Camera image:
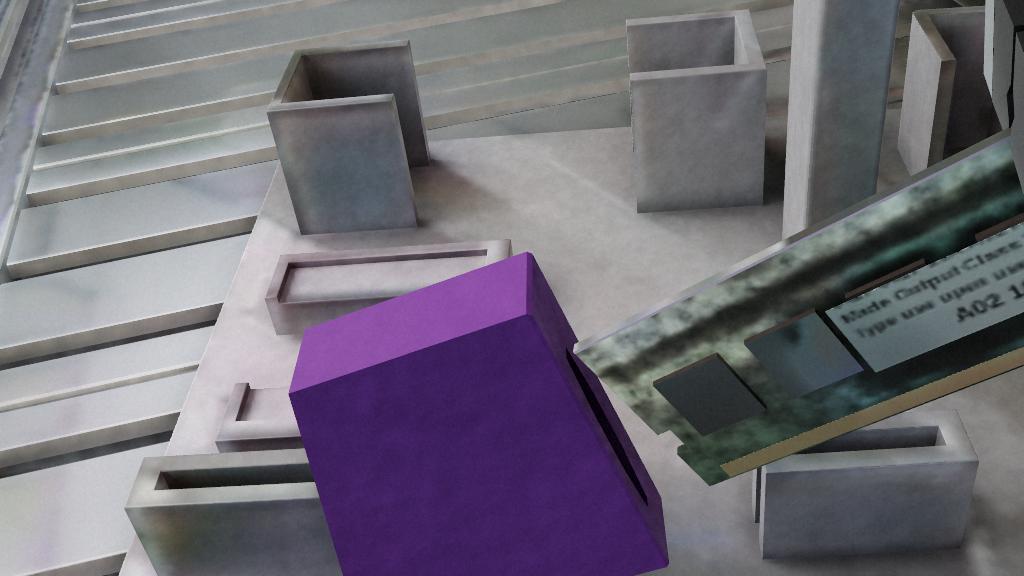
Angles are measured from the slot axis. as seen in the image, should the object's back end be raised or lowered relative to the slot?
it should be lowered.

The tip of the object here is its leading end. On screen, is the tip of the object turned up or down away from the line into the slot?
down

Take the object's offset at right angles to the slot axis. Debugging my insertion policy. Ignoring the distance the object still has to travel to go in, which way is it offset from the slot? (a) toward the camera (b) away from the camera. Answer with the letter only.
a

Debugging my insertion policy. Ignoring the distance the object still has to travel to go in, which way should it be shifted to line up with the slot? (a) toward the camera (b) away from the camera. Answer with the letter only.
b

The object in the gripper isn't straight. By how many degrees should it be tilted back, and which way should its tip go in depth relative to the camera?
17.7°, tip toward the camera
